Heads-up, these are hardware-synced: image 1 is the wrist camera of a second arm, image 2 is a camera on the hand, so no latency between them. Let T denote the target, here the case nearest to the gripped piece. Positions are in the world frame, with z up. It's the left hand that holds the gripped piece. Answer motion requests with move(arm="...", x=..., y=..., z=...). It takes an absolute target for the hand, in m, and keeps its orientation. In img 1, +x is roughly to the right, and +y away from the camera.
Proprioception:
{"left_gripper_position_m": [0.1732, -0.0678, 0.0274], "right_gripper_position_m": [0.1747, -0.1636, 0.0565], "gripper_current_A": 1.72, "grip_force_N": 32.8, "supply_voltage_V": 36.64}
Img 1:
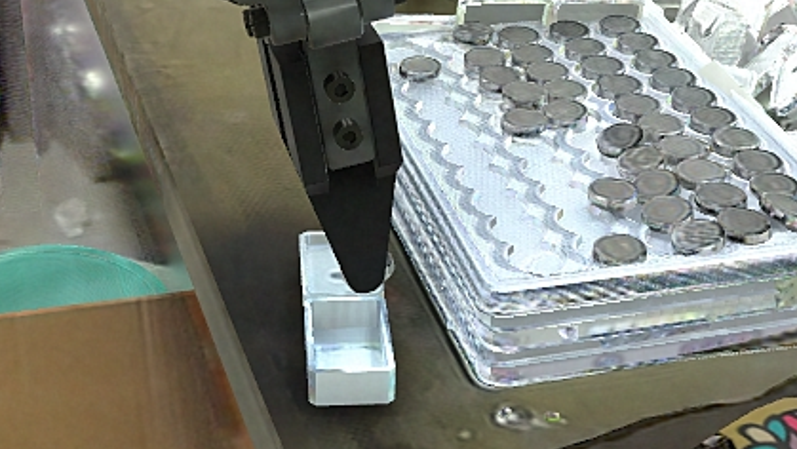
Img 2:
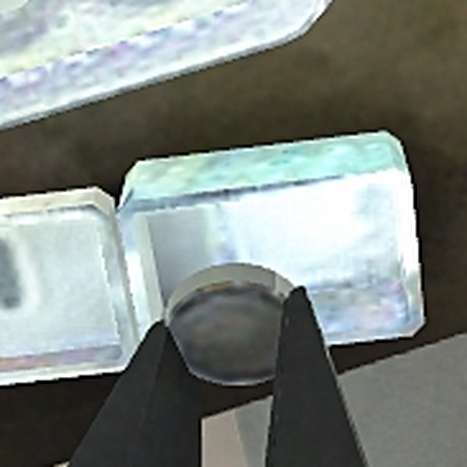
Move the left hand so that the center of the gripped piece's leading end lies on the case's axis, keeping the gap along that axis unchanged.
move(arm="left", x=0.1688, y=-0.0704, z=0.0274)
